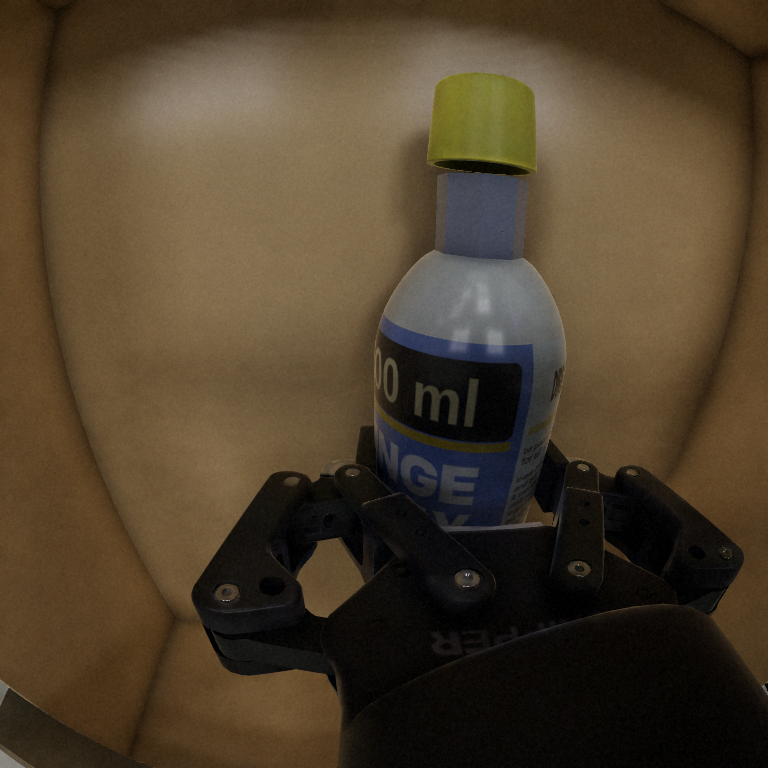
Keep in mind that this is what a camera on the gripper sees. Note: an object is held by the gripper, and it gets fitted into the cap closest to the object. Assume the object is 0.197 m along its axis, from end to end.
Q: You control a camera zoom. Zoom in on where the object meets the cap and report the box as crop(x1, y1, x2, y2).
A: crop(310, 110, 660, 460)
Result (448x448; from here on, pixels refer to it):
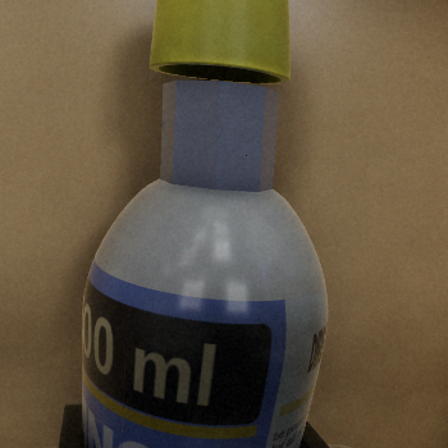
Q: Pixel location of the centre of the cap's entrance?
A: [219, 73]
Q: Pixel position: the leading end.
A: [220, 86]
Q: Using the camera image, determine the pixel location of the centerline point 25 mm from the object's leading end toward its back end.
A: [215, 185]
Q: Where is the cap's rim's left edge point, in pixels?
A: [157, 69]
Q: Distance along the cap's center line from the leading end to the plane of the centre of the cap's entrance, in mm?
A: 3 mm
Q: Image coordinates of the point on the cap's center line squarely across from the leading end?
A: [218, 86]
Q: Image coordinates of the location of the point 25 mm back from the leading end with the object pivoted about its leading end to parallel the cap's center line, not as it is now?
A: [213, 185]
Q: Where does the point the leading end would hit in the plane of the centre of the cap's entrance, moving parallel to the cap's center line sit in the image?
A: [221, 74]
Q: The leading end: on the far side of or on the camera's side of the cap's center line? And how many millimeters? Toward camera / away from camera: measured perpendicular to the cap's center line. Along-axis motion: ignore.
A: Can't tell exactly from this view: somewhere between 0 mm and 11 mm to the far side. I'd look again from closer, or from another side.
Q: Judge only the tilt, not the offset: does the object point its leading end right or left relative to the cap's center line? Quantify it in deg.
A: 1° left
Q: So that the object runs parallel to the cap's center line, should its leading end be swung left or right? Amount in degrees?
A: 1° right
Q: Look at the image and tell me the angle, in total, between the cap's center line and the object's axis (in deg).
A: 1
